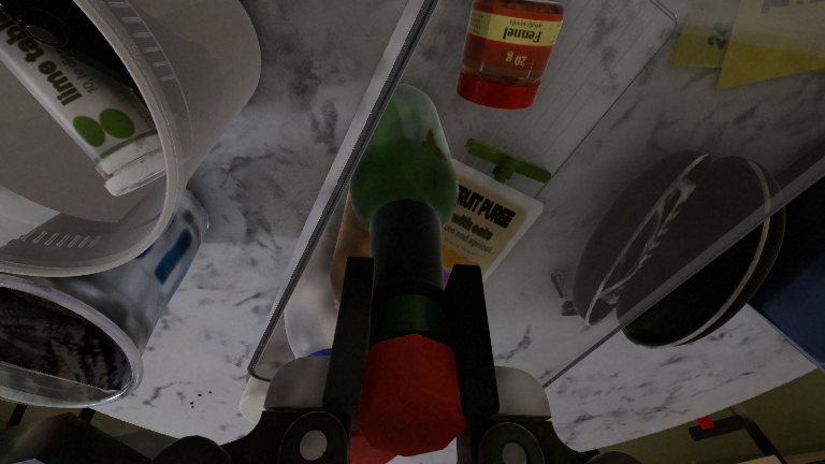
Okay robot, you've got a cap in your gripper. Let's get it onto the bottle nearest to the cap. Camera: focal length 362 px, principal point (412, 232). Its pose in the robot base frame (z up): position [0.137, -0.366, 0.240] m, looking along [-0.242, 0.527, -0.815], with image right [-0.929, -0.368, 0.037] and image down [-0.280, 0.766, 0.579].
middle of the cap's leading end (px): (409, 370)
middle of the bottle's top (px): (411, 355)
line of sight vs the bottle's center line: 54°
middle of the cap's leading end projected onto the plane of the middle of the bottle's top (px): (408, 355)
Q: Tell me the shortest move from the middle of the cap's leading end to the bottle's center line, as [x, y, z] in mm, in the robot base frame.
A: [-0.6, 0.0, 0.0]
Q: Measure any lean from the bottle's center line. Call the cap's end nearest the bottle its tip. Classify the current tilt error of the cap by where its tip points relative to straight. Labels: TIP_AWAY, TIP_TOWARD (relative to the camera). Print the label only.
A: TIP_AWAY
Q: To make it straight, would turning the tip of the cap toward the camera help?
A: Yes
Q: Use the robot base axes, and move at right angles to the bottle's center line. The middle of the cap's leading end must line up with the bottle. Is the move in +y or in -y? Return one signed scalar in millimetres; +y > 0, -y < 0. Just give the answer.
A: 0
